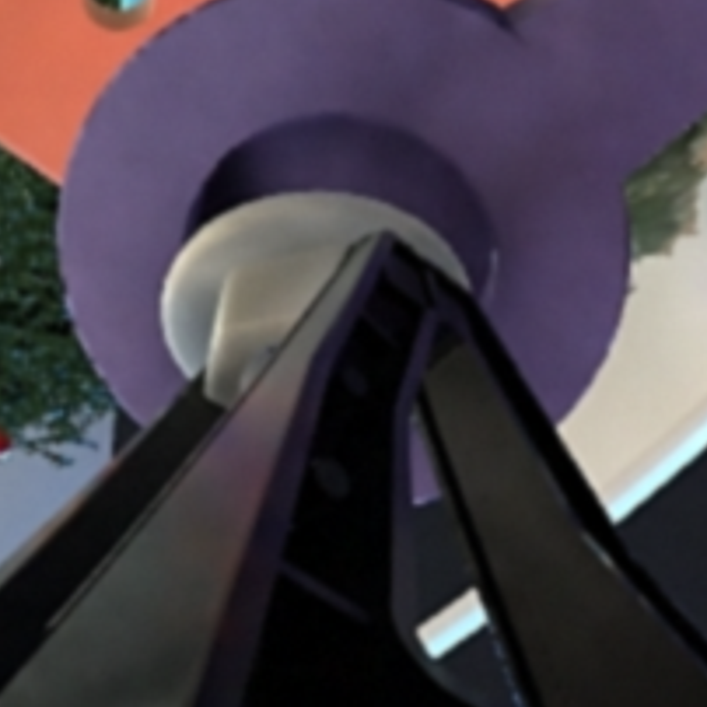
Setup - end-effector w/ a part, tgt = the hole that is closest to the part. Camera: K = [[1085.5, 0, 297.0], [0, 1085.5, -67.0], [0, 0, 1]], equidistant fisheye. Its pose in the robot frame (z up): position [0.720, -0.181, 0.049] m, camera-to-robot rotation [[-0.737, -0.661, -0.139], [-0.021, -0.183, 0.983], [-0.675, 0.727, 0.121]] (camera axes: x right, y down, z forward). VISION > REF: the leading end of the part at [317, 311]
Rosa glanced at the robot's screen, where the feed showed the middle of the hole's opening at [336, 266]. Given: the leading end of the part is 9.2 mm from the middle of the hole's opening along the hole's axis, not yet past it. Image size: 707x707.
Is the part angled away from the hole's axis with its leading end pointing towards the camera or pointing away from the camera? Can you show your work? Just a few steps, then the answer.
Leading end at [317, 311]
10 mm back along its center line: [315, 376]
If it were straight, that would be at [305, 348]
The difference has a component of 26.3 px away from the camera
At about 8.82 px/mm, that's 26.3 / 8.82 = 3.0 mm
Its tail end leans asin(3.0 / 10) = 17° that way, so its leading end points towards the camera
Answer: towards

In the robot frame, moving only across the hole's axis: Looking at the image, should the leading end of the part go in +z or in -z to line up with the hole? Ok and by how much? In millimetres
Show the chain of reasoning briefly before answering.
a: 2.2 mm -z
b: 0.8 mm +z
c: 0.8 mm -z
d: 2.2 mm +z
Move right ≈ 0.6 mm, along [-0.86, -0.18, -0.47]
Move away from the camera ≈ -2.2 mm, along [-0.46, -0.10, 0.88]
z: 0.6 × -0.47 + -2.2 × 0.88 = -2.2 mm
Answer: a

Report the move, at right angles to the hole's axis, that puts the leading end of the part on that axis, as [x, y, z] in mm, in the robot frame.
[0.5, 0.1, -2.2]

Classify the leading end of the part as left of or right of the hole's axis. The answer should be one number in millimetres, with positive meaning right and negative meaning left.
-0.6

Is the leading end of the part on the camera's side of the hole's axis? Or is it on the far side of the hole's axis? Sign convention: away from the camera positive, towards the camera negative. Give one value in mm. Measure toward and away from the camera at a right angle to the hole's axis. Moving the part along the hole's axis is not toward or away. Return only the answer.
+2.2

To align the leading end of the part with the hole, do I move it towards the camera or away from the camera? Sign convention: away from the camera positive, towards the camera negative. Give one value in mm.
-2.2

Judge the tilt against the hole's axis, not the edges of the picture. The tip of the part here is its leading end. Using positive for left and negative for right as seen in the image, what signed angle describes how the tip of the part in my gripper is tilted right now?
10°
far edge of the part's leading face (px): [278, 409]
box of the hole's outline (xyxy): [181, 113, 495, 404]
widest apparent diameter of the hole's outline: 315 px
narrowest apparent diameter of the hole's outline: 289 px
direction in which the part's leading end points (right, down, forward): [0.03, -0.37, 0.93]
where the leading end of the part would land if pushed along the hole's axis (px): [326, 281]
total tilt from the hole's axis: 20°
